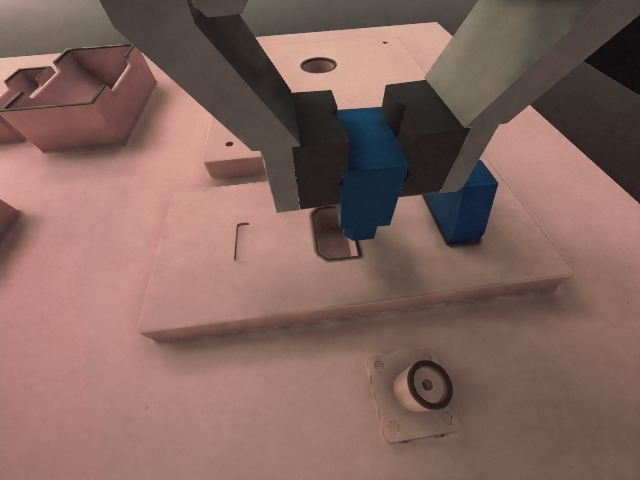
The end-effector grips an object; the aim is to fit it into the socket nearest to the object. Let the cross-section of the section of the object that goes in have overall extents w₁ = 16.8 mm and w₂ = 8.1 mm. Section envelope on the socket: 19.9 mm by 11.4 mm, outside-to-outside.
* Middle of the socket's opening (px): (333, 230)
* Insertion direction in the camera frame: [0.03, 0.57, 0.82]
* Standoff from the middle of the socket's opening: 8 mm
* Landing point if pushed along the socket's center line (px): (352, 232)
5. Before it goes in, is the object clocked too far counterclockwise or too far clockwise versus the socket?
clockwise
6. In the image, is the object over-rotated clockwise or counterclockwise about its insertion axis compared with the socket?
clockwise
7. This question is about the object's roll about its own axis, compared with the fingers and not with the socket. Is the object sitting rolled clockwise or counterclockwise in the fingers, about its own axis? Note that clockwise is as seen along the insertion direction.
Clockwise
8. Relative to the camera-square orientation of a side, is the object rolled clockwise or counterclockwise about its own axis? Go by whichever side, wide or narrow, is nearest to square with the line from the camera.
Counterclockwise
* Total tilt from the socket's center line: 0.7 deg
